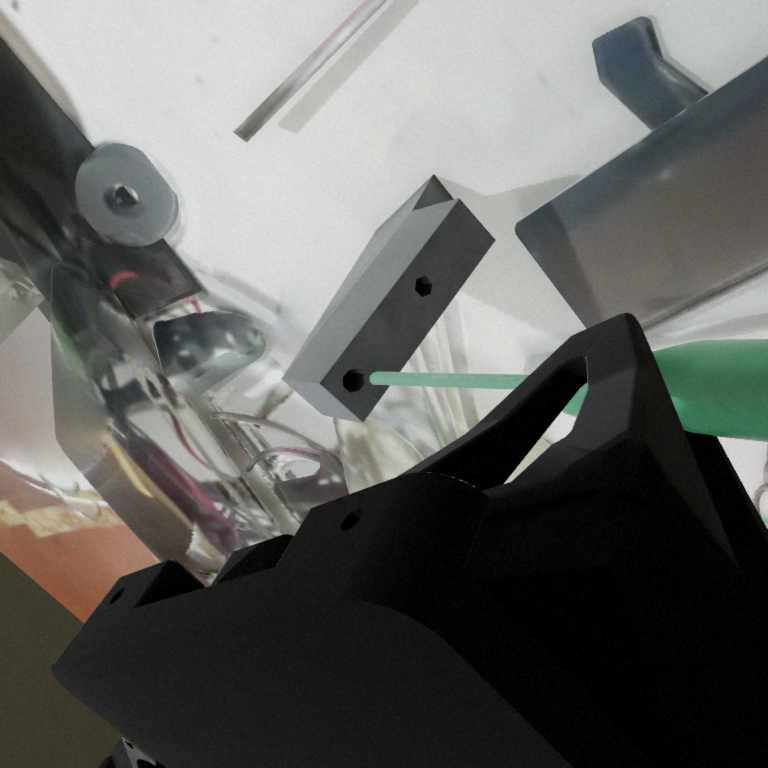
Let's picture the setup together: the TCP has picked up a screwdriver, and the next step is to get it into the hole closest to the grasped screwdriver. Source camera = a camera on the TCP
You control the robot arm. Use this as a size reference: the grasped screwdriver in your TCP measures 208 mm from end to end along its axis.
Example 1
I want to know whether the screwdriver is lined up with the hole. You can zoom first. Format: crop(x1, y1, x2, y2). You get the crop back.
crop(310, 330, 410, 430)
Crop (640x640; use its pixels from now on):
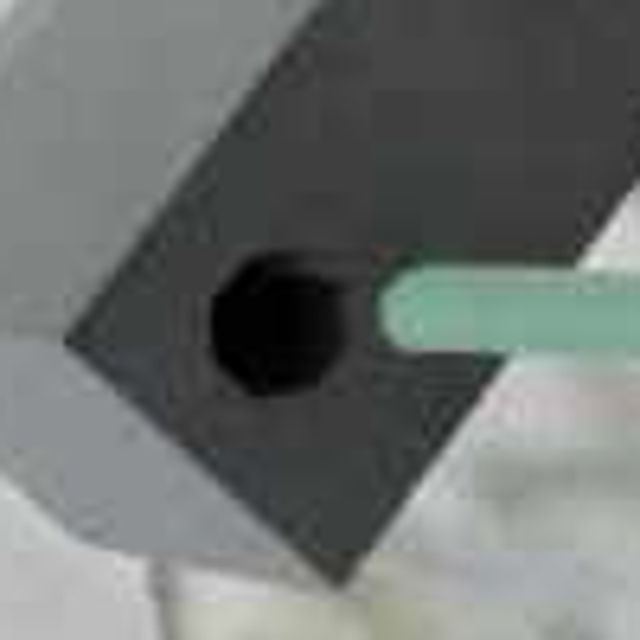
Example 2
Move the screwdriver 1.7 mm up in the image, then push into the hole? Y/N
No. That move goes the wrong way. Swing the screwdriver's back end 7.6° away from the camera, pivoting on its leading end. Move the screwdriver 1.7 mm down in the image. Then slide it straight in.
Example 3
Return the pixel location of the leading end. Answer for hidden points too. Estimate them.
(418, 306)
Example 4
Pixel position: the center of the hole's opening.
(280, 320)
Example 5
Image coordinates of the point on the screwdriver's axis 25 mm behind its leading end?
(580, 313)
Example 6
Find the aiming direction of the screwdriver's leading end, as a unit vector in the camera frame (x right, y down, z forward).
[-0.37, -0.02, 0.93]
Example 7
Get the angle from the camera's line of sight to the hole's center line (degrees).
26.9°
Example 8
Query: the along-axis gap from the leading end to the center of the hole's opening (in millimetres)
16.9 mm
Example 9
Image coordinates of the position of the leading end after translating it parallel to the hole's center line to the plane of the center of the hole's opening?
(290, 295)
